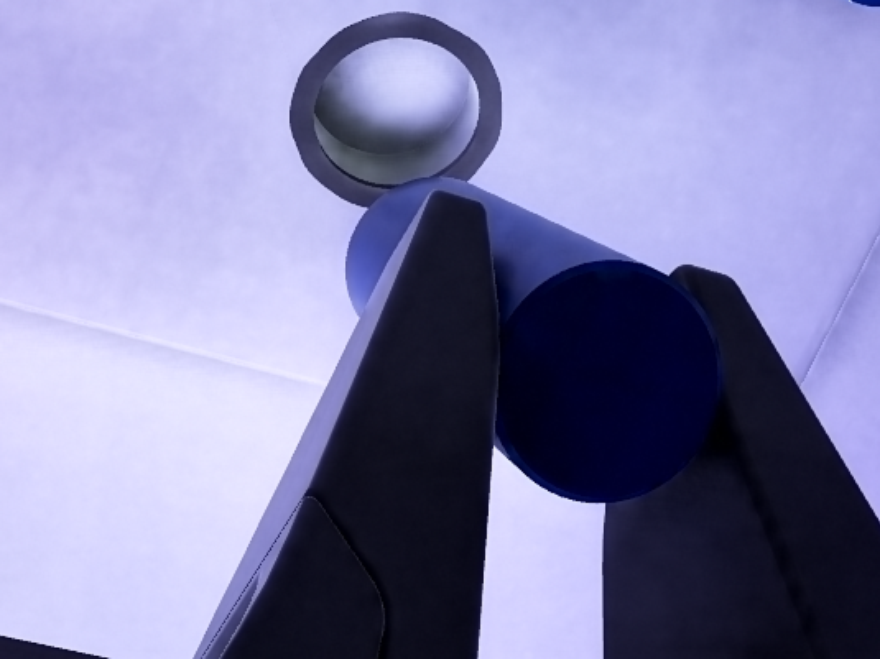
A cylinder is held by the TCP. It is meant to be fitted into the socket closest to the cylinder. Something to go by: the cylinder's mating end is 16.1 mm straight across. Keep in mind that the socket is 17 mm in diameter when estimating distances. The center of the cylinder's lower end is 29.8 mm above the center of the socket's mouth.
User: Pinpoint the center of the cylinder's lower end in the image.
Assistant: [432, 265]
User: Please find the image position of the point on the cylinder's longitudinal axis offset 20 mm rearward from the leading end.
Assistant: [492, 305]
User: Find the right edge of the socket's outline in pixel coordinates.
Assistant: [479, 94]
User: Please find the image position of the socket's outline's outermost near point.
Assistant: [378, 40]
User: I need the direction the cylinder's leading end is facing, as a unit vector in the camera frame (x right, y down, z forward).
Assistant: [-0.25, -0.04, 0.97]
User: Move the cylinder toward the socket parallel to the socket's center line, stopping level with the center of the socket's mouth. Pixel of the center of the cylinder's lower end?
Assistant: [396, 119]
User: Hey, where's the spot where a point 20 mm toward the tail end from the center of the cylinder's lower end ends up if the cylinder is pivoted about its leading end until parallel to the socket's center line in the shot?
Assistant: [464, 391]
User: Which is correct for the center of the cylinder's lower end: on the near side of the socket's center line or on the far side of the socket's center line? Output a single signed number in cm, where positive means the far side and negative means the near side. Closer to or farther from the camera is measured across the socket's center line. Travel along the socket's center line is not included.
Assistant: 0.05
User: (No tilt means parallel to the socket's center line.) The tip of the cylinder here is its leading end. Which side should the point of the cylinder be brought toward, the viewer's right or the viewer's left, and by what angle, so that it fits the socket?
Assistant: The viewer's right, 11°
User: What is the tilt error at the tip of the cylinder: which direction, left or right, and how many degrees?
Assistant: Left, 11°
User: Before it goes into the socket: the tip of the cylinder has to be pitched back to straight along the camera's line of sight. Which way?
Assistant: Toward the lens
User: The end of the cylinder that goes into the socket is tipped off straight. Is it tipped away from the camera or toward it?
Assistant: away
